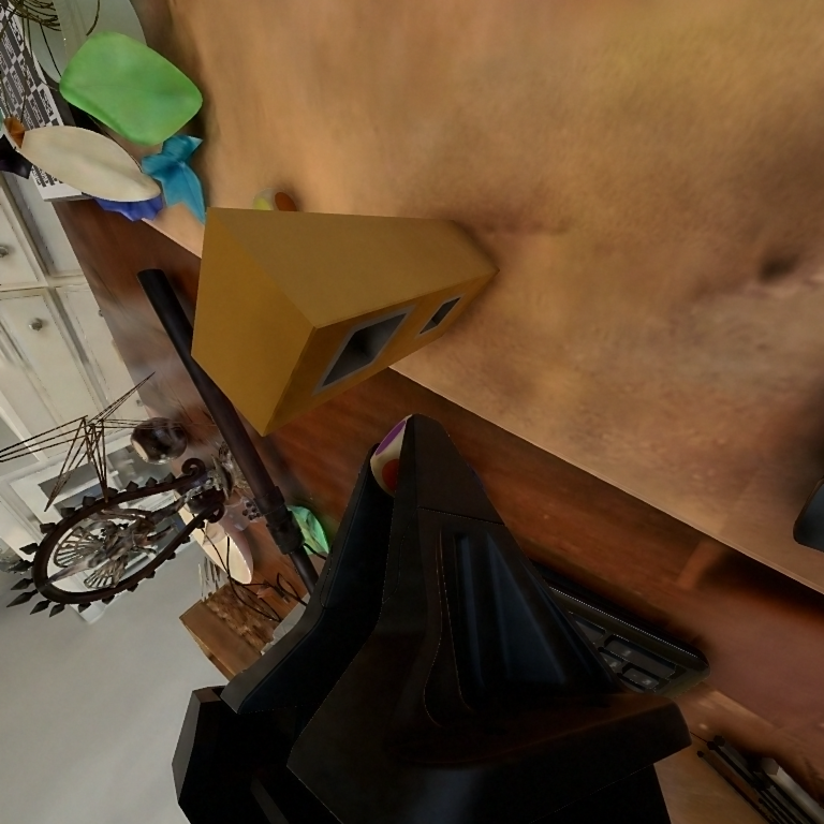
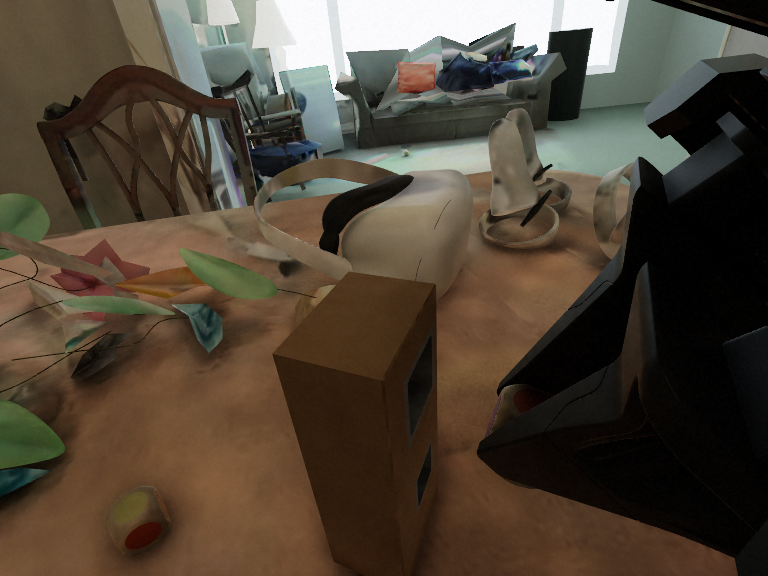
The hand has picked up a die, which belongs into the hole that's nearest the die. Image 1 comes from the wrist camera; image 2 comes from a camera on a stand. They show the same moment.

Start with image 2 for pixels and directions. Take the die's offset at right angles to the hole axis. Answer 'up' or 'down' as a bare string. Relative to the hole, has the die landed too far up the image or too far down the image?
down
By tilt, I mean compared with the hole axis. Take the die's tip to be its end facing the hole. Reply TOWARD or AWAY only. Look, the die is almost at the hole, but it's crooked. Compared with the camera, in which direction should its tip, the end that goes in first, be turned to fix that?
AWAY
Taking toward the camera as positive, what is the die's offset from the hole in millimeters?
13 mm
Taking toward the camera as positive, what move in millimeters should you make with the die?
-13 mm
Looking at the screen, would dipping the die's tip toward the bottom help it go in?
Yes
